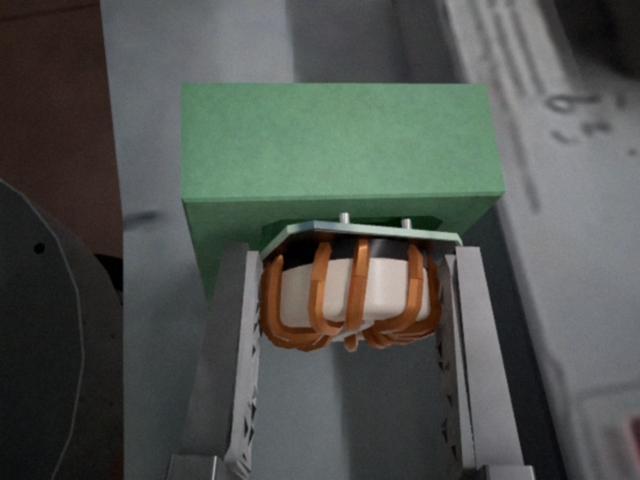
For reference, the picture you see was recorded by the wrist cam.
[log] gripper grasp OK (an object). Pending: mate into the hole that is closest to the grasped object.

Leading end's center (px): [345, 239]
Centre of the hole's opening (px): [343, 247]
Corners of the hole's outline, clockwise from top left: [262, 219], [449, 215], [403, 267], [257, 273]
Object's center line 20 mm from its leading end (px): [352, 336]
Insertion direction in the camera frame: [-0.07, -0.95, 0.32]
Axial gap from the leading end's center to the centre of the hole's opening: 2 mm
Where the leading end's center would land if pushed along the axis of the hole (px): [344, 229]
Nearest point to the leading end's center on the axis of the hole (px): [343, 256]
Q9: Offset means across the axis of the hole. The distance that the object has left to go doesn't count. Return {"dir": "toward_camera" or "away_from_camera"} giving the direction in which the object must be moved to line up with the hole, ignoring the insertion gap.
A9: {"dir": "away_from_camera"}
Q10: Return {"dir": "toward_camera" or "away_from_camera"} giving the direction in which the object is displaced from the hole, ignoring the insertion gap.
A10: {"dir": "toward_camera"}
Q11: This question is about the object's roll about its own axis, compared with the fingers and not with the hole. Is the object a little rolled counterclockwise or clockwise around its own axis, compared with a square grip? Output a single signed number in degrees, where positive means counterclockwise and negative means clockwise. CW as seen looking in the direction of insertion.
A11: -24
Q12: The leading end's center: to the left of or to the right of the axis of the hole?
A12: Right
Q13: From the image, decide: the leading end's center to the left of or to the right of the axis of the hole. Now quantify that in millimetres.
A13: Right, 1 mm
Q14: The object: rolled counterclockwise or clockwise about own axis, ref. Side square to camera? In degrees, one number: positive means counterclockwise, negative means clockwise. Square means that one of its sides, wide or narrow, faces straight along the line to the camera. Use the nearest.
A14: -26
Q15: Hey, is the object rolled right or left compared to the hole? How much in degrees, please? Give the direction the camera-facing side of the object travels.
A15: Right, 16°
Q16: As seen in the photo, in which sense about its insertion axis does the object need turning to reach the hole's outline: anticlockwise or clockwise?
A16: anticlockwise
